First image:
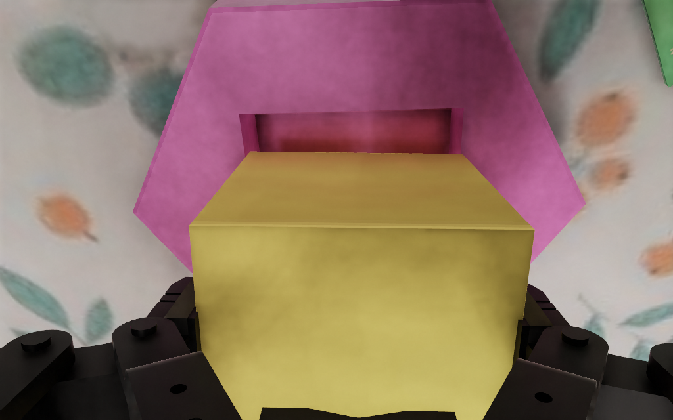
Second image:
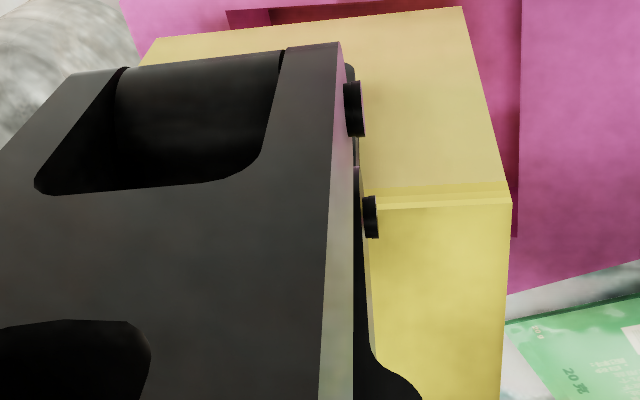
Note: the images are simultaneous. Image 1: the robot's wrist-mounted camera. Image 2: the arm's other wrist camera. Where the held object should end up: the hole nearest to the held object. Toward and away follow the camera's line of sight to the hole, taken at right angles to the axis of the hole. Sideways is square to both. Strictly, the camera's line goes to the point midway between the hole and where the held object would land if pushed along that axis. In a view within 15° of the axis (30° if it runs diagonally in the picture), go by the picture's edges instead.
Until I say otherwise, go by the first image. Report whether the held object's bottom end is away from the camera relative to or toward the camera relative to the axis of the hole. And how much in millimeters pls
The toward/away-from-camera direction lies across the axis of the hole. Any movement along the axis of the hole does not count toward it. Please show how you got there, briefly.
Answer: The first image: leading end at [354, 254], hole at [354, 208]
The second image: leading end at [324, 148], hole at [378, 130]
Let g be the gap along the axis, d the offset away from the first image's camera, and s the offset to the right in the first image
s ≈ 0.6 mm
In the first image it looks 15.5 mm out along the axis: 0.53 g + 0.85 d = 15.5
In the second image it looks -11.2 mm across the axis (right is positive): -0.9 d + 0.43 s = -11.2
Solving: g = 8.8 mm, d = 12.7 mm
Answer: Away, 12.7 mm

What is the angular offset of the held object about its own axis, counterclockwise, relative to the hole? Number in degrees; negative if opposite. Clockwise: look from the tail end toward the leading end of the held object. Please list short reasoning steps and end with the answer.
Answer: Across its leading end, its midline runs from [254, 252] to [456, 255]
Matched to the hole, that would run from [254, 256] to [456, 251]
So it's rolled about 2° clockwise
Answer: -2

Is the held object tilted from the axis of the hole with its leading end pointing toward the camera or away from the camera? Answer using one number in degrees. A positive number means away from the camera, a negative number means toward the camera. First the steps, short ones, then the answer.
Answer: If it were straight, the held object would be seen about 37° from end-on
It's seen about 23° from end-on
Its tail end leans 37 - 23 = 14° toward the camera, so its leading end points away from the camera
Answer: 14

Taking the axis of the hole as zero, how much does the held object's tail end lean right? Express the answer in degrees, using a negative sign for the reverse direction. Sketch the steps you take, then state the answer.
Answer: Leading end at [354, 254]
50 mm back along its center line: [355, 331]
If it were straight, that would be at [353, 367]
The difference has a component of 1.2 px right
At about 3.83 px/mm, that's 1.2 / 3.83 = 0.3 mm
Its tail end leans asin(0.3 / 50) = 0° that way
Answer: 0
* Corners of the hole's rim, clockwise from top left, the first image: [238, 114], [465, 107], [450, 287], [264, 289]
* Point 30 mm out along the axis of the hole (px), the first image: [353, 262]
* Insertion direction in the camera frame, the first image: [0.04, -0.53, 0.84]
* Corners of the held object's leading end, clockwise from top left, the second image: [156, 38], [461, 5], [461, 238], [225, 249]
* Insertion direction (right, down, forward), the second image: [0.31, -0.62, 0.72]
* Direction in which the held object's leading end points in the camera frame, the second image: [0.08, -0.63, 0.78]
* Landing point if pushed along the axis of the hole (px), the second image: [334, 130]
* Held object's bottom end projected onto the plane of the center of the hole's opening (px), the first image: [355, 238]

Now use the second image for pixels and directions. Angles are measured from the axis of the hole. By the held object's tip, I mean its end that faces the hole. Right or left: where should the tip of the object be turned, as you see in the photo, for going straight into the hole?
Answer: right

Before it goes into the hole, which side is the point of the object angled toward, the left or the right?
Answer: It's angled toward the left.

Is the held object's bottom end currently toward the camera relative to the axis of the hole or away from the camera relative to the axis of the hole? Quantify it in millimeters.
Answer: Away, 6.6 mm
